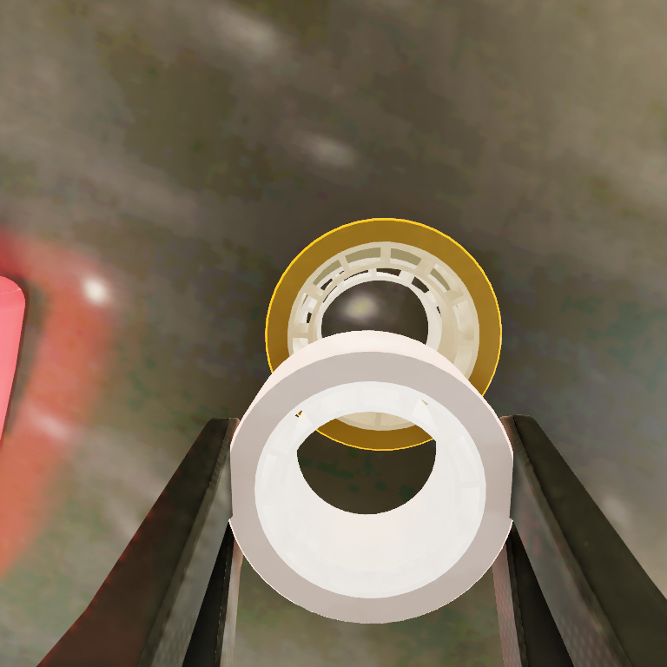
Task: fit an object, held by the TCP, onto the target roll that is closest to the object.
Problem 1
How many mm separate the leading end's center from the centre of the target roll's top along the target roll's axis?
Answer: Unclear from nearly end-on: probably 0 to 11 mm. A look from the side would settle it.
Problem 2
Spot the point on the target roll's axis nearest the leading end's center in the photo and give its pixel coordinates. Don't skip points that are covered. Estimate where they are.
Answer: (383, 341)
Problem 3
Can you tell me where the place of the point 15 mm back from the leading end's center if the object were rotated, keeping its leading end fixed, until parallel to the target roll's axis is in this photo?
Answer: (369, 487)
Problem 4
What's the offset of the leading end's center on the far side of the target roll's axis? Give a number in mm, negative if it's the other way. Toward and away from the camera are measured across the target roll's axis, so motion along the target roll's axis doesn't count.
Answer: +19.2
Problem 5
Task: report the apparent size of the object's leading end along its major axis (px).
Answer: 242 px
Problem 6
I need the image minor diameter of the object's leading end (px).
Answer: 229 px
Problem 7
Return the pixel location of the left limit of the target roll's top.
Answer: (266, 358)
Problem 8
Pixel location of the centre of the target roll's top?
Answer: (383, 339)
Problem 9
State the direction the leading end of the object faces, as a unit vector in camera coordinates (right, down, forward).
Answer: [0.03, -0.16, 0.99]
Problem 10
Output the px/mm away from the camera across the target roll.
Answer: 5.5
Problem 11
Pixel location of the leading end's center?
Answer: (366, 449)
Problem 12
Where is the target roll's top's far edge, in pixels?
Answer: (401, 450)
